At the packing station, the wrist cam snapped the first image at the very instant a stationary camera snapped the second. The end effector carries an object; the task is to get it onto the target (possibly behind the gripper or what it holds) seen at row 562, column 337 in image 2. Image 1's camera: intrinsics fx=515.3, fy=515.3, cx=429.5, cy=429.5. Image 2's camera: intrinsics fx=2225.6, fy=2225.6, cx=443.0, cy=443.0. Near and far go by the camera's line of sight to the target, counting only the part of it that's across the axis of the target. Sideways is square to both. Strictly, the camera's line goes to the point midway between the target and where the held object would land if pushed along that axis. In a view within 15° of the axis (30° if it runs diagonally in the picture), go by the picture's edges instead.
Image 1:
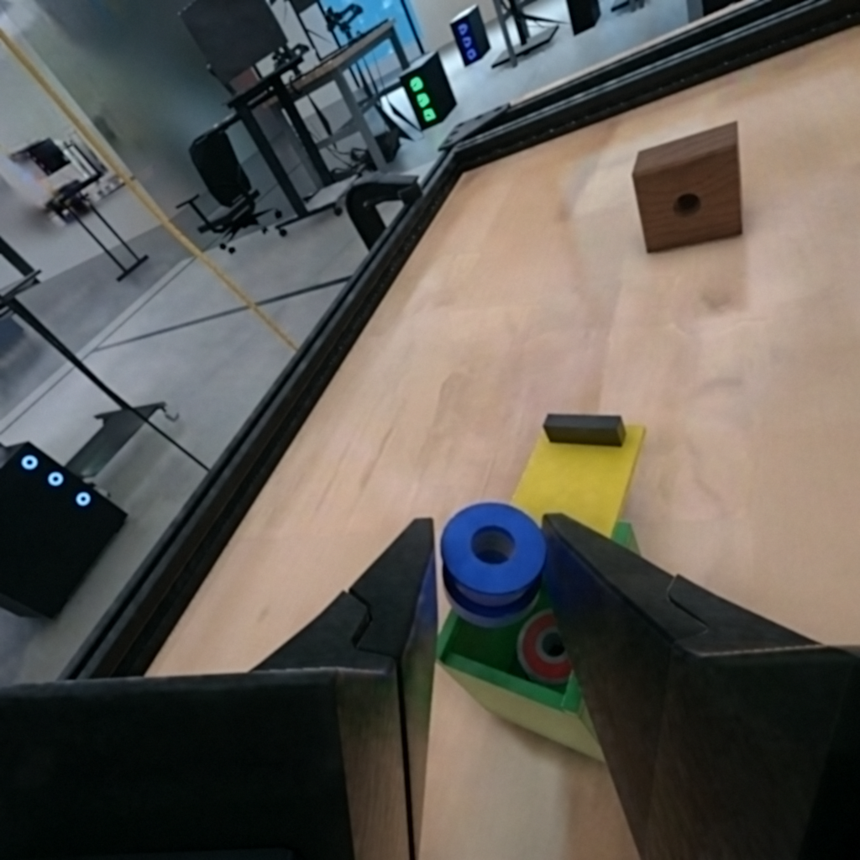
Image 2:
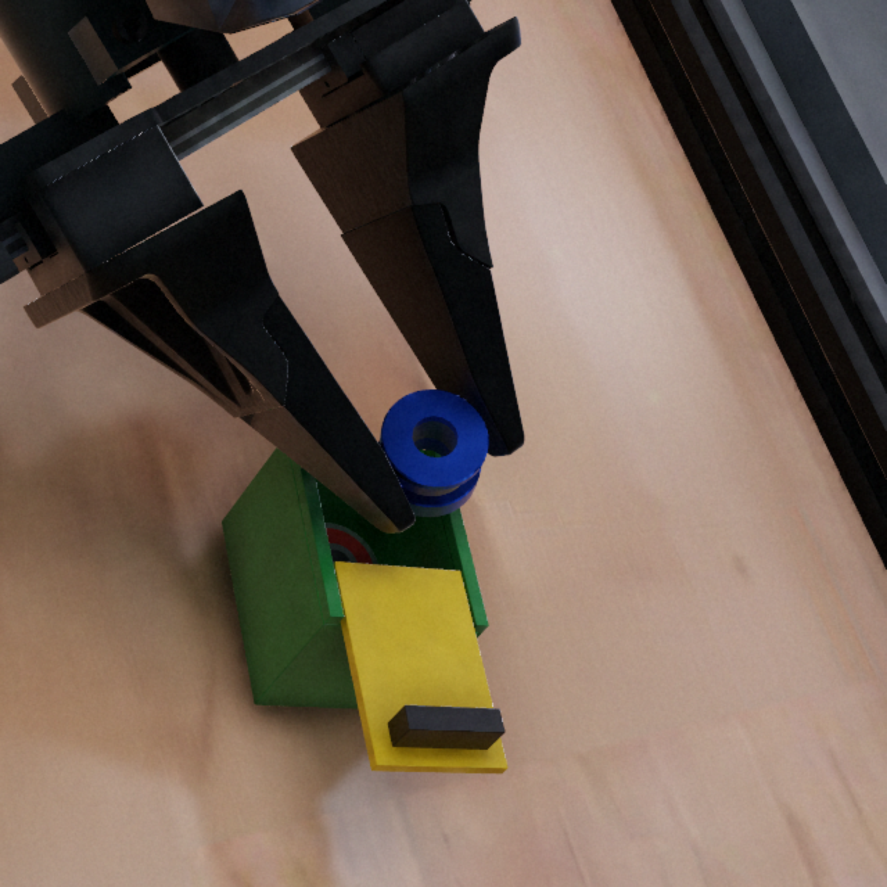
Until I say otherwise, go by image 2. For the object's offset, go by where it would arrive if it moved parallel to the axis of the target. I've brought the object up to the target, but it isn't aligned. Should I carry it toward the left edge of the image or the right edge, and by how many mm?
The left edge, 1.5 mm

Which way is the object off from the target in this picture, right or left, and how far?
Right, 1.5 mm

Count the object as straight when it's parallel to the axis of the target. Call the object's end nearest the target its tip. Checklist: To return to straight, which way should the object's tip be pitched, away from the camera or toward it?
The tip should be pitched 20° toward the camera.

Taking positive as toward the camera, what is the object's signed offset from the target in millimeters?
-3.8 mm

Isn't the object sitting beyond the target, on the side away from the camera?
Yes

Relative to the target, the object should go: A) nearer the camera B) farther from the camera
A

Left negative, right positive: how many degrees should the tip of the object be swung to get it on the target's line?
-11°

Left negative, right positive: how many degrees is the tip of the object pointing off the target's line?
11°

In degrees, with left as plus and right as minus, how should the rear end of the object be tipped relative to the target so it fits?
-11°
